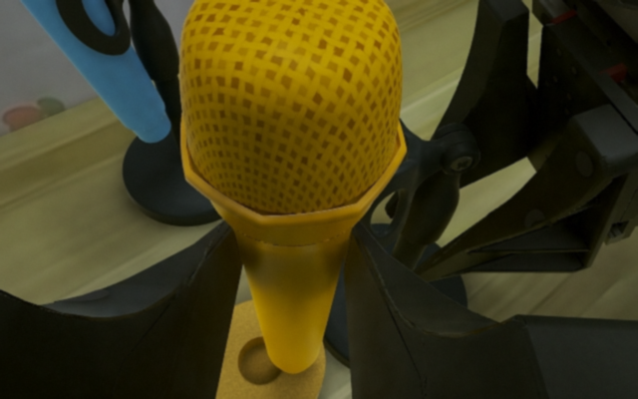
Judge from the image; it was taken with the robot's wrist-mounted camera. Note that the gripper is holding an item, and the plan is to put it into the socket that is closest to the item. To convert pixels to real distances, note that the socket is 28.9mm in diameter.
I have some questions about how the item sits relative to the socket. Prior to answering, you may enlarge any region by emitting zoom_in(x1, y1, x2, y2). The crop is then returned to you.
zoom_in(190, 219, 370, 399)
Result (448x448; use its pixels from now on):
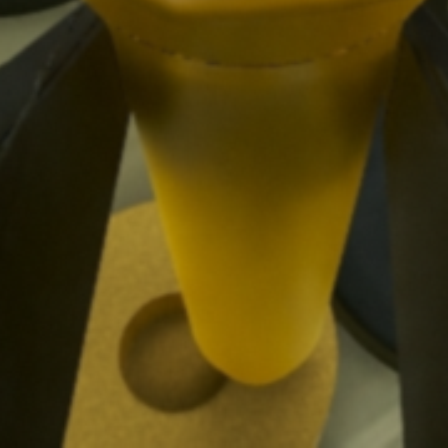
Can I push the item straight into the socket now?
Not yet. Move the item 20.0 mm left and 1.9 mm down in the image. Then guide it straight in.
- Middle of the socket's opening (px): (177, 350)
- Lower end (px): (257, 332)
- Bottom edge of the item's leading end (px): (256, 385)
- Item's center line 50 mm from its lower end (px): (257, 270)
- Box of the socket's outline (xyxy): [118, 292, 235, 412]
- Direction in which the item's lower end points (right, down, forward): [-0.05, 0.54, 0.84]
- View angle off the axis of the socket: 14°
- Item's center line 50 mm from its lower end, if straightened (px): (255, 270)
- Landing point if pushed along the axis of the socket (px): (257, 343)
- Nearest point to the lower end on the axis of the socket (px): (173, 339)
